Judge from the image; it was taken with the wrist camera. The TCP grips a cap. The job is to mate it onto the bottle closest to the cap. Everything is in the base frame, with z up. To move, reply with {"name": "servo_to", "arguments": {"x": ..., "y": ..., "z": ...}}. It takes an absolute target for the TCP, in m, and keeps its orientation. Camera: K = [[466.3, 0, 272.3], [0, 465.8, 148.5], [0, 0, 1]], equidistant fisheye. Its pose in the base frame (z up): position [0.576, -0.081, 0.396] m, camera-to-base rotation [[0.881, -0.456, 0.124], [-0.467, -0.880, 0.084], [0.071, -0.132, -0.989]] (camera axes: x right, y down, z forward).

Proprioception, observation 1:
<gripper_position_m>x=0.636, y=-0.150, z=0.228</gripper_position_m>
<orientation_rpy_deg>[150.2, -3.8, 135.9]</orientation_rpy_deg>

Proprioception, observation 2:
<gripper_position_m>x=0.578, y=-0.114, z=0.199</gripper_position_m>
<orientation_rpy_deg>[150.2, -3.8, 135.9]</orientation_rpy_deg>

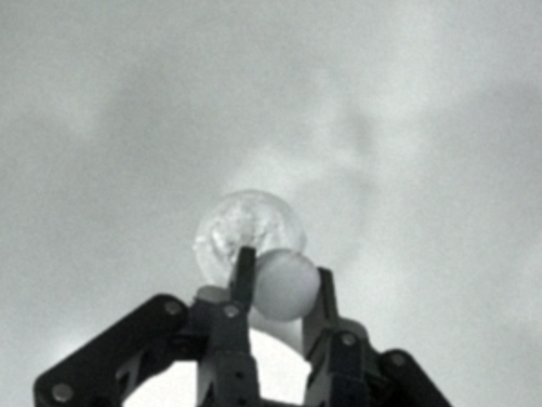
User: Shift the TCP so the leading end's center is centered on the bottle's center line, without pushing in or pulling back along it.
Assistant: {"name": "servo_to", "arguments": {"x": 0.574, "y": -0.099, "z": 0.199}}
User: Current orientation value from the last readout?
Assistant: [150.2, -3.8, 135.9]
